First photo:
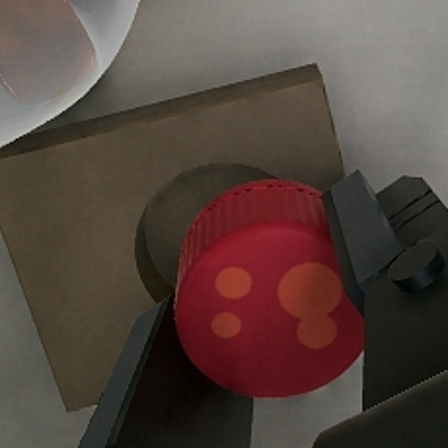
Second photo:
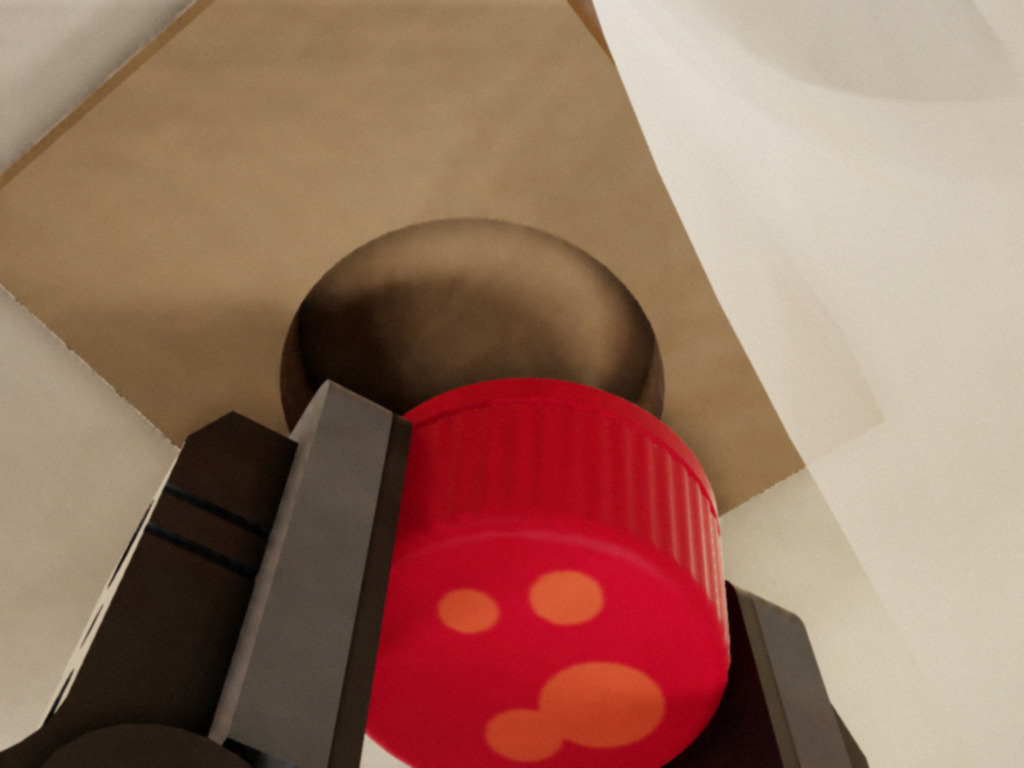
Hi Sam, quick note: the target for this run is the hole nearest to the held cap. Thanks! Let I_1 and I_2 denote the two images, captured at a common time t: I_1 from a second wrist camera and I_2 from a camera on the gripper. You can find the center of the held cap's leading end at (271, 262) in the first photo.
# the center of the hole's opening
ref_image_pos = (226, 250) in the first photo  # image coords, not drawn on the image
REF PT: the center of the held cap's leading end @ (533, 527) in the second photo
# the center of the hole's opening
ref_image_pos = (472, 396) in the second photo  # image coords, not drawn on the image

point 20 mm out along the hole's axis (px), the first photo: (217, 306)
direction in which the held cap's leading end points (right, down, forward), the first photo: [-0.07, -0.29, 0.96]
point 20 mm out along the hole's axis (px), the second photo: (461, 542)
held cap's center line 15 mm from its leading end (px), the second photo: (521, 668)
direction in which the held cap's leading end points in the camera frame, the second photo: [0.07, -0.56, 0.82]
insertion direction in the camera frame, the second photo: [0.01, -0.50, 0.86]
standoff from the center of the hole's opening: 10 mm
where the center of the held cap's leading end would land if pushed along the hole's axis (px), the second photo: (532, 461)
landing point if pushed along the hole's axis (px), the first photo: (271, 239)

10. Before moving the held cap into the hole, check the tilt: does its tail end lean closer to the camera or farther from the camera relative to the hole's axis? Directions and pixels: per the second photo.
farther

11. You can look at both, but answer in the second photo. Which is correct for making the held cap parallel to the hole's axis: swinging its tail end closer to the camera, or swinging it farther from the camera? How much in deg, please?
closer, 4°

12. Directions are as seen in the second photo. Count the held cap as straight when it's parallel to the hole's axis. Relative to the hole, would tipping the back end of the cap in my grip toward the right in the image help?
Yes

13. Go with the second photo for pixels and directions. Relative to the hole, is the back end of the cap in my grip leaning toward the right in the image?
No

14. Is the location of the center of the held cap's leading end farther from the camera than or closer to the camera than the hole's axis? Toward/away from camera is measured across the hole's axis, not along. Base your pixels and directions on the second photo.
farther

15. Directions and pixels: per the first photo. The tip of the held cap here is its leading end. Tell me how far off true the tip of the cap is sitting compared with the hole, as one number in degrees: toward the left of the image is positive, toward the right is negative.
3°

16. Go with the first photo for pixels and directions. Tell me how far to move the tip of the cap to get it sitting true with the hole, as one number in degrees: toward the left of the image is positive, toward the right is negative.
-3°

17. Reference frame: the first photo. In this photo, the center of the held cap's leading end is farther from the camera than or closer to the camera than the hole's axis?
closer

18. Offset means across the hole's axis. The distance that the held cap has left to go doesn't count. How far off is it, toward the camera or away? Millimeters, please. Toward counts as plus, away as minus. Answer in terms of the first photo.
+3 mm

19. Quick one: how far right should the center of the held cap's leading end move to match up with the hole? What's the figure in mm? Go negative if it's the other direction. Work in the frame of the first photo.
-8

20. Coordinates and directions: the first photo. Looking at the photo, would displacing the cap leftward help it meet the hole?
Yes
